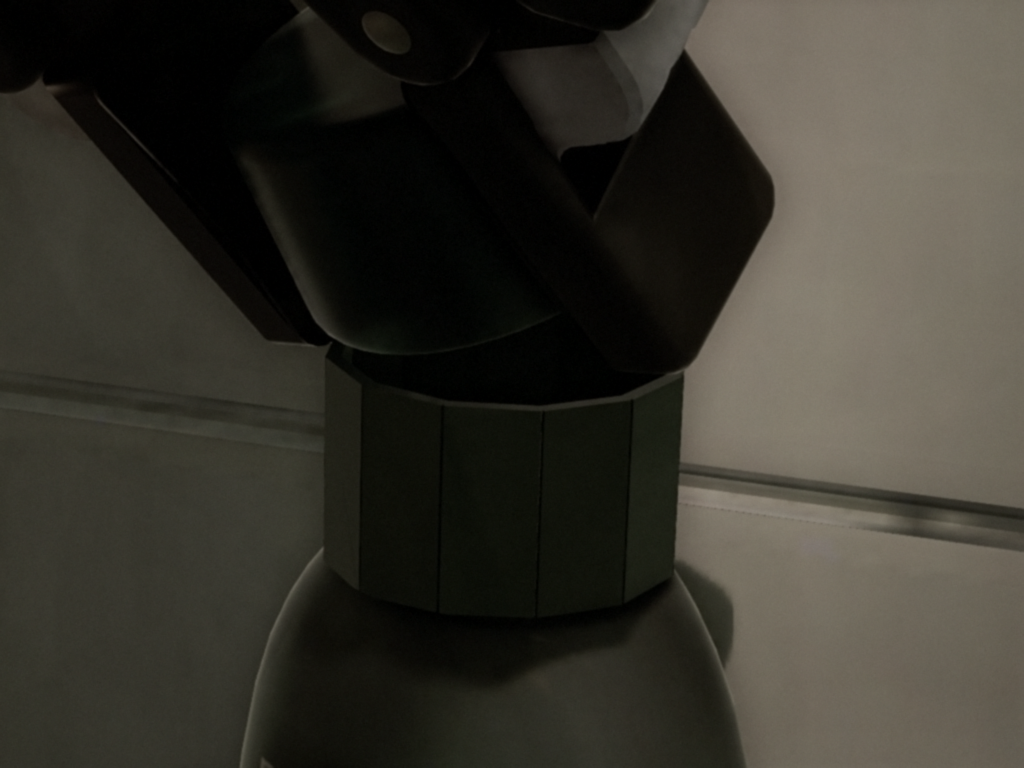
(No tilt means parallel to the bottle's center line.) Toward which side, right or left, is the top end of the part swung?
left

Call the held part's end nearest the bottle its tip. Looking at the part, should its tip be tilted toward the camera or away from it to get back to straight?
toward

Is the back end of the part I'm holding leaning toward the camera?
Yes.

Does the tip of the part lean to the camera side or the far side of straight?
It leans to the far side, by 14°.
